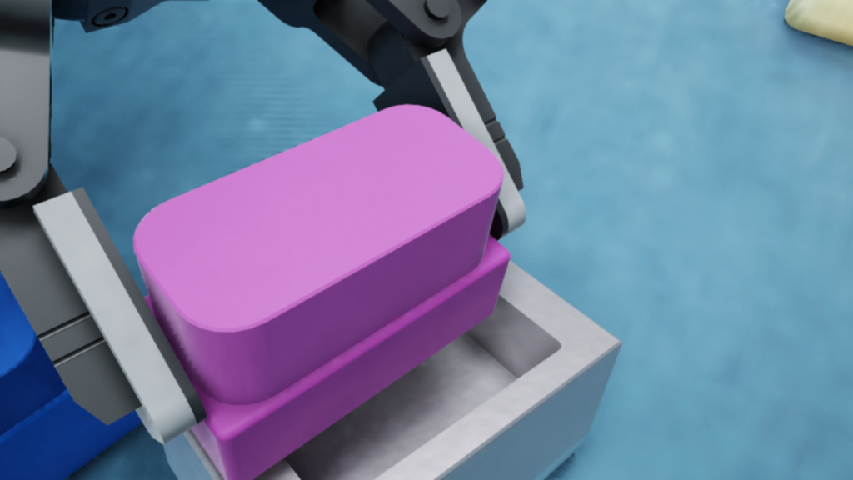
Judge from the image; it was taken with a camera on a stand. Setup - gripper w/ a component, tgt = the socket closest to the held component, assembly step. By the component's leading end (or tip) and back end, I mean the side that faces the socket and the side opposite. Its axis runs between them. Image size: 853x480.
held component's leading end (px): (333, 336)
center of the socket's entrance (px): (409, 367)
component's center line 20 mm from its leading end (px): (334, 272)
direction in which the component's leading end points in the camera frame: [-0.11, 0.67, 0.73]
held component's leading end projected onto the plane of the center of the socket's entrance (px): (334, 369)

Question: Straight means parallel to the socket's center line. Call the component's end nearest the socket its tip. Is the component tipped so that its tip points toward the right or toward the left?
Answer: Its tip points toward the left.

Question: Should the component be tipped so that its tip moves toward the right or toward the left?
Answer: Its tip should move toward the right.

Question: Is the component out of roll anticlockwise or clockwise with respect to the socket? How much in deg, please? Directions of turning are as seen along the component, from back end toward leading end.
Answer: 1° anticlockwise

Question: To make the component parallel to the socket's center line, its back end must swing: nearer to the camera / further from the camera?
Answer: further

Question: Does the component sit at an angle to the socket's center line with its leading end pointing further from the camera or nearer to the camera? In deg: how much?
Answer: 9° further

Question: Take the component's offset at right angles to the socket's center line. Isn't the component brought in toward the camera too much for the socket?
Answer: Yes

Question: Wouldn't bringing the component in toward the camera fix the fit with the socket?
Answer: No
